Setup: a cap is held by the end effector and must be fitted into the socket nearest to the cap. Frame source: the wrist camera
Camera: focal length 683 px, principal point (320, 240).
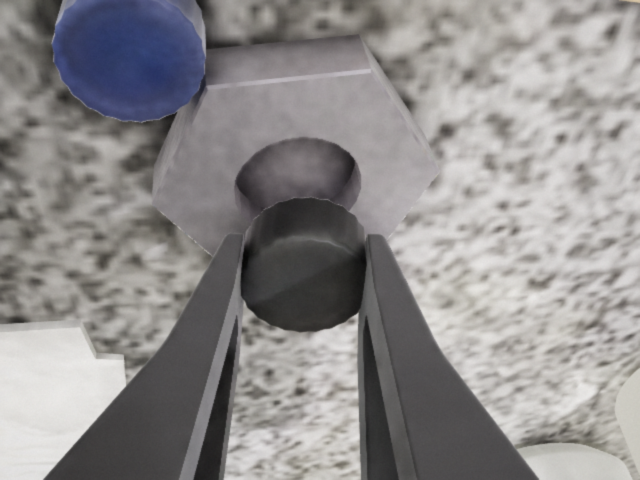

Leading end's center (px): (305, 245)
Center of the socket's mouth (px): (298, 189)
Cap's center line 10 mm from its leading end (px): (305, 278)
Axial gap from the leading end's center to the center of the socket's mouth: 11.9 mm
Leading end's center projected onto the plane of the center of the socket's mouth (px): (299, 206)
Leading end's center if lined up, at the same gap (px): (304, 228)
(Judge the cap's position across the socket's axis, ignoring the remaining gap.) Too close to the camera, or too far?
Too far.
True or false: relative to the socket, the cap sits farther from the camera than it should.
True
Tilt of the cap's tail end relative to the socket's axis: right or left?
Left
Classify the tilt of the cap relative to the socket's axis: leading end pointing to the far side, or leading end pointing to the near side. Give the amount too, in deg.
Far side, 7°
